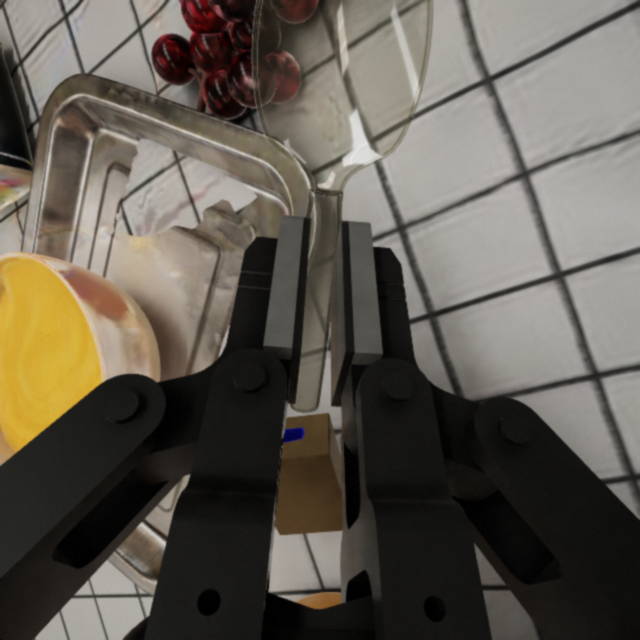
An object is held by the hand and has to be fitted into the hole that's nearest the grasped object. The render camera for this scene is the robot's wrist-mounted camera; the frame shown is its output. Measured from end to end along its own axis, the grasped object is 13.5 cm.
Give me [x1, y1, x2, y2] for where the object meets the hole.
[250, 320, 400, 470]
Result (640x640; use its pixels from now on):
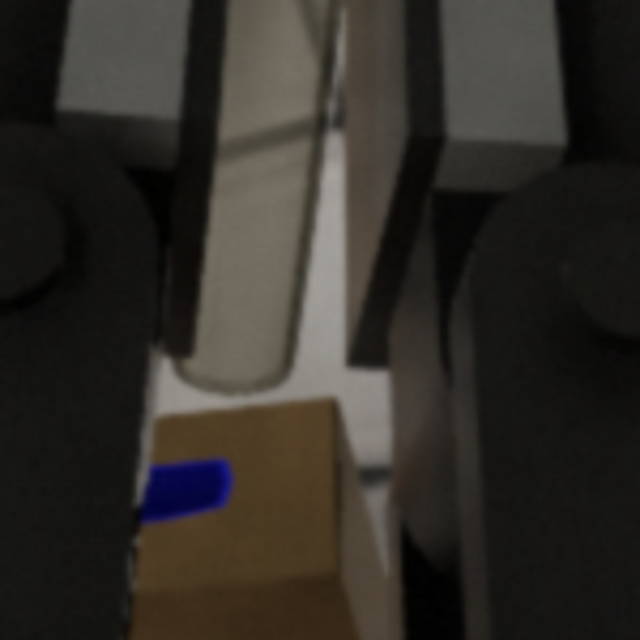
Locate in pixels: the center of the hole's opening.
[141, 494]
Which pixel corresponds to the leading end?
[229, 394]
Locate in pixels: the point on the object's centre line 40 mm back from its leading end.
[261, 60]
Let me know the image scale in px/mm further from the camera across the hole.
10.2
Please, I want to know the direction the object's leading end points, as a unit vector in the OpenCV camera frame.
[-0.08, 0.72, 0.69]
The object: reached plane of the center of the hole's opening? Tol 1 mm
Yes
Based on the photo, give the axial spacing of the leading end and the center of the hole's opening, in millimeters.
1 mm
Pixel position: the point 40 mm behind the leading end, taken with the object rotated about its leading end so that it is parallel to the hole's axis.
[112, 47]
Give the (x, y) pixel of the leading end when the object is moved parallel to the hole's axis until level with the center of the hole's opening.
[231, 399]
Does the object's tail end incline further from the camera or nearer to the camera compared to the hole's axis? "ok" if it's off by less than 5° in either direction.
Nearer
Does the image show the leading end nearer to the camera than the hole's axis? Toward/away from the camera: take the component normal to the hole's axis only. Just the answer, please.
No
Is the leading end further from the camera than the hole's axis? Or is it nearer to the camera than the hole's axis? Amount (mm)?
Further, 6 mm
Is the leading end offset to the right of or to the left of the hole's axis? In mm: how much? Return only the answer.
Right, 10 mm
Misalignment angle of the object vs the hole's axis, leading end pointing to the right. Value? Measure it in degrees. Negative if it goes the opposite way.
-13.0
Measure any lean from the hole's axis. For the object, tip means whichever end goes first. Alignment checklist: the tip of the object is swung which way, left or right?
left
